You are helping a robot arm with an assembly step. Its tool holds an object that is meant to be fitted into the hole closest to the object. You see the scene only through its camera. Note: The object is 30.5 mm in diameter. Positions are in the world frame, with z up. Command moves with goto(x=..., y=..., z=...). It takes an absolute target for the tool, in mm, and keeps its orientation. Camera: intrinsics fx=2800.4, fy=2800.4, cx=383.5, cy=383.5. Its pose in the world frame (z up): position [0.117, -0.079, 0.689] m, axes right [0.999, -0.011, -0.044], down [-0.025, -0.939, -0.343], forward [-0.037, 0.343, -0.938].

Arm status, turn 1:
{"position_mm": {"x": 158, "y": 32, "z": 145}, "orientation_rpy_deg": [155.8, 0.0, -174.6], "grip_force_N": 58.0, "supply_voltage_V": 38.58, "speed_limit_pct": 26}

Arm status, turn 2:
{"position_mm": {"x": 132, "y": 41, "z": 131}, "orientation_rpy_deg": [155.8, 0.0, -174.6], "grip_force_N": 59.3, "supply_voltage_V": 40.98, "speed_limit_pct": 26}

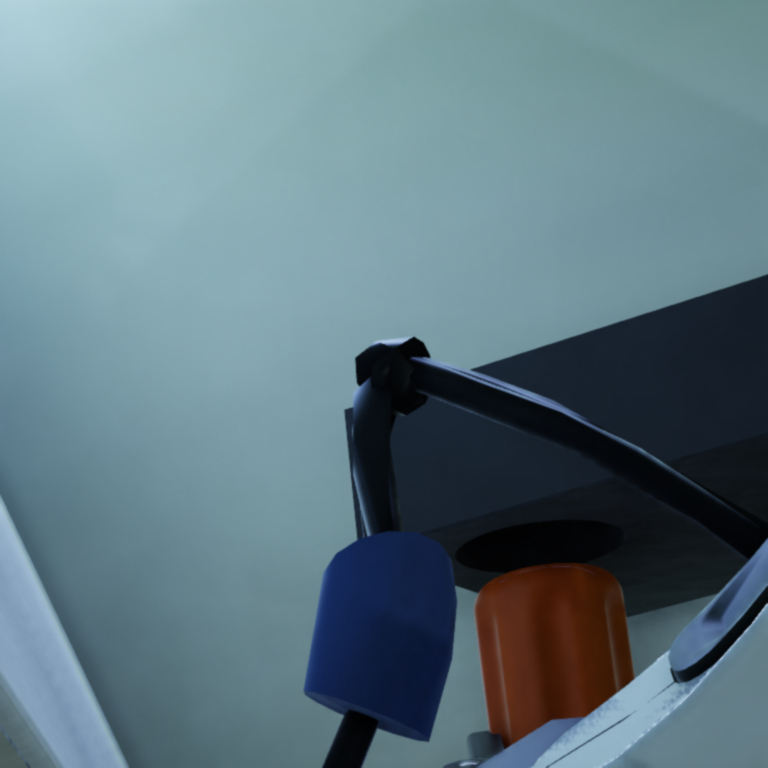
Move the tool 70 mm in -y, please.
goto(x=132, y=-29, z=131)
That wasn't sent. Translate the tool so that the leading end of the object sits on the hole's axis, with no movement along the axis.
goto(x=132, y=41, z=131)
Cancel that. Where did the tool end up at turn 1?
{"x": 158, "y": 32, "z": 145}
